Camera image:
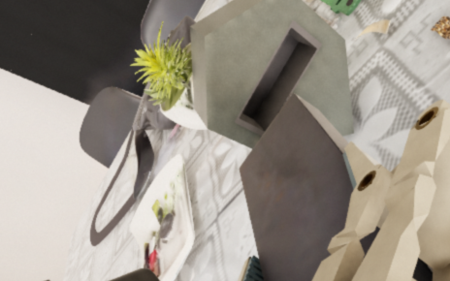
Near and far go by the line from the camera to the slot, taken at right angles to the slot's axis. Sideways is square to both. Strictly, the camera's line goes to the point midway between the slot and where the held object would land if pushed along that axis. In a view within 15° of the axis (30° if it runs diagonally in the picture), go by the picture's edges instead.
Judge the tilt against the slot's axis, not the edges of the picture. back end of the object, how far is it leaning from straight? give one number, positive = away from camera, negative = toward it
-8.6°
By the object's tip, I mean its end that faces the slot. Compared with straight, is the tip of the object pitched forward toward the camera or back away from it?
The tip is pitched back away from the camera.
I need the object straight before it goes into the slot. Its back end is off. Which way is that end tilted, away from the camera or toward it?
Toward the camera.
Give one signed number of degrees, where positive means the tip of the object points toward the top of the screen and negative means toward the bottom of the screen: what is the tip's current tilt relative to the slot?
9.3
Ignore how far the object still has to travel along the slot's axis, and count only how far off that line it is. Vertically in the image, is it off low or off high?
Low
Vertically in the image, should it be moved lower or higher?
Higher
